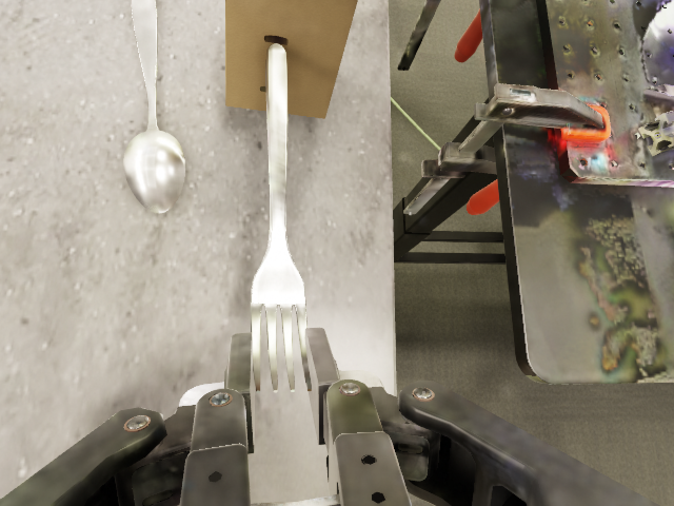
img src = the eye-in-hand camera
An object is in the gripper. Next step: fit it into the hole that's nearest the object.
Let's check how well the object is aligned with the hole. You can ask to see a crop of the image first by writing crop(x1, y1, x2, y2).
crop(230, 10, 340, 120)
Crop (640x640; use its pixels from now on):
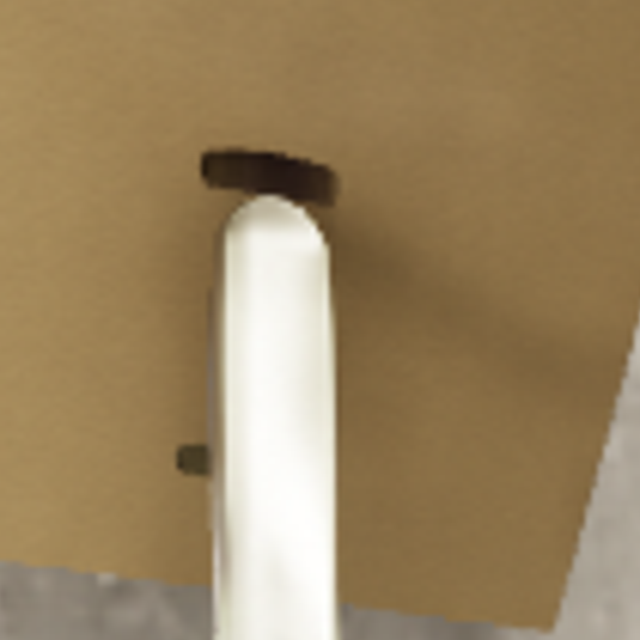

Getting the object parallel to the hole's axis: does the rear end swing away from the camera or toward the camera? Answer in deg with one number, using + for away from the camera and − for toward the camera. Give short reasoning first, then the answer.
If it were straight, the object would be seen about 37° from end-on
It's seen about 37° from end-on
Its rear end leans 37 - 37 = 0°
Answer: 0

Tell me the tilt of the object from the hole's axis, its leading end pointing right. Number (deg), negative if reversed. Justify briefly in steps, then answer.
Leading end at [272, 206]
50 mm back along its center line: [277, 599]
If it were straight, that would be at [264, 602]
The difference has a component of 12.9 px right
At about 11.96 px/mm, that's 12.9 / 11.96 = 1.1 mm
Its rear end leans asin(1.1 / 50) = 1° that way, so its leading end points left
Answer: -1

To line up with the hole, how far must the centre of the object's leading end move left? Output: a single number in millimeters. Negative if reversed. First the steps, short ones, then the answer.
Leading end at [272, 206], hole at [271, 174]
Gap along the axis ≈ 2.4 mm
Pushed straight in, it lands at [273, 189]
Its miss has a component of 2.4 px right
Scale that way ≈ 10.79 px/mm
Offset = 2.4 / 10.79 = 0.2 mm
Answer: 0.2

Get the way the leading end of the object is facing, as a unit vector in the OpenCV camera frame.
[-0.07, -0.89, 0.46]

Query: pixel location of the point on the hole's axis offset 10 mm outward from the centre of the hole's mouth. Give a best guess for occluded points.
[269, 247]
